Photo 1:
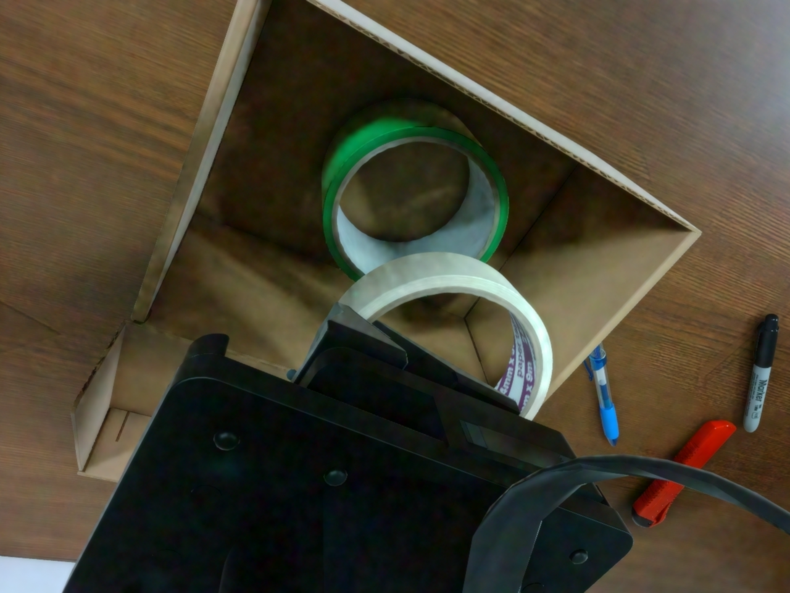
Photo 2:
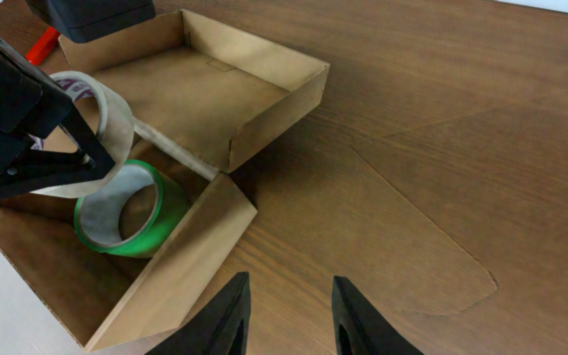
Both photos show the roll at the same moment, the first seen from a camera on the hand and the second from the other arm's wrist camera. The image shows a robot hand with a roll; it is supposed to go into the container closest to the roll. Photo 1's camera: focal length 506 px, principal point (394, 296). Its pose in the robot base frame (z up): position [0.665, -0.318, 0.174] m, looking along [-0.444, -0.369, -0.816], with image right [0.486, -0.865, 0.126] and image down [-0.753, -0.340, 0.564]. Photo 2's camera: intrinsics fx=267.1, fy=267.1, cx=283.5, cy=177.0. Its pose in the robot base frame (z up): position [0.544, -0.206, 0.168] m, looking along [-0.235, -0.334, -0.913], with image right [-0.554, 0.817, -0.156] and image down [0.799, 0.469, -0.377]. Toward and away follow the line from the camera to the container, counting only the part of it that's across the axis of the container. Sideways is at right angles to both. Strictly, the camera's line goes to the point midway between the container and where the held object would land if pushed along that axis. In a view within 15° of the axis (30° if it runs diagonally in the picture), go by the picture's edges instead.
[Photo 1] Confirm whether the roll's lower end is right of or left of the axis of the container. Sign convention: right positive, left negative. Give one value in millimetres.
-7.6
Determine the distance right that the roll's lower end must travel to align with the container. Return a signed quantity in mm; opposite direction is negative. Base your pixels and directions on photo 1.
7.6
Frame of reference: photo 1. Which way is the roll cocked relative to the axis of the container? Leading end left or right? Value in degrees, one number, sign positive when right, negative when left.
-4
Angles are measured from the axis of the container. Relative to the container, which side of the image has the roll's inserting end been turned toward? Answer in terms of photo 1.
Left
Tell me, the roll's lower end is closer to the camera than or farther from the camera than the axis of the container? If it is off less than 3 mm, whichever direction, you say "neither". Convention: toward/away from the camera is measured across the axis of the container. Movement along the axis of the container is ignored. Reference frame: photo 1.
farther
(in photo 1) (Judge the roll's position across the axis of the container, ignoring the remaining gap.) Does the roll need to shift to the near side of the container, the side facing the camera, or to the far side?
near
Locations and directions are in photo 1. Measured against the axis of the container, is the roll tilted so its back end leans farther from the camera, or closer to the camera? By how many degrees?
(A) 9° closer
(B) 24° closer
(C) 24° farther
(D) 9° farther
A
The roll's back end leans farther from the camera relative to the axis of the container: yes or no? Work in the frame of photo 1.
no
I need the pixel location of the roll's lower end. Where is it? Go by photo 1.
(426, 351)
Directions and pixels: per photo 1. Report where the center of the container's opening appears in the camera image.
(423, 276)
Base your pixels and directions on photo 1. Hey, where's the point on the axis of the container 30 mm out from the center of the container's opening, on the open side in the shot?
(438, 321)
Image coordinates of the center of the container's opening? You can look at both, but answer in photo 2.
(78, 183)
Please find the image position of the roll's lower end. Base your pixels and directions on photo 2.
(83, 141)
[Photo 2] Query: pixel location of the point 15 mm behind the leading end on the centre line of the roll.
(64, 133)
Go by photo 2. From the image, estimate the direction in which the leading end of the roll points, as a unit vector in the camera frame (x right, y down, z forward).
[0.20, 0.22, 0.96]
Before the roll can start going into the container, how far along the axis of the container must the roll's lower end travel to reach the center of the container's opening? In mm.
8.3 mm
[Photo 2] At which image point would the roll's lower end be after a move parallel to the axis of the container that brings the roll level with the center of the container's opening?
(92, 146)
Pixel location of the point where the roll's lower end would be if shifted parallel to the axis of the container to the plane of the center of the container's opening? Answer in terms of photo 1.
(423, 339)
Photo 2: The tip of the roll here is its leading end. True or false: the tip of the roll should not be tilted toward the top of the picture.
True
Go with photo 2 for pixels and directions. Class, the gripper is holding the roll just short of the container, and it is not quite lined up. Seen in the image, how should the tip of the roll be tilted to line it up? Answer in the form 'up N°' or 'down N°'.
down 10°
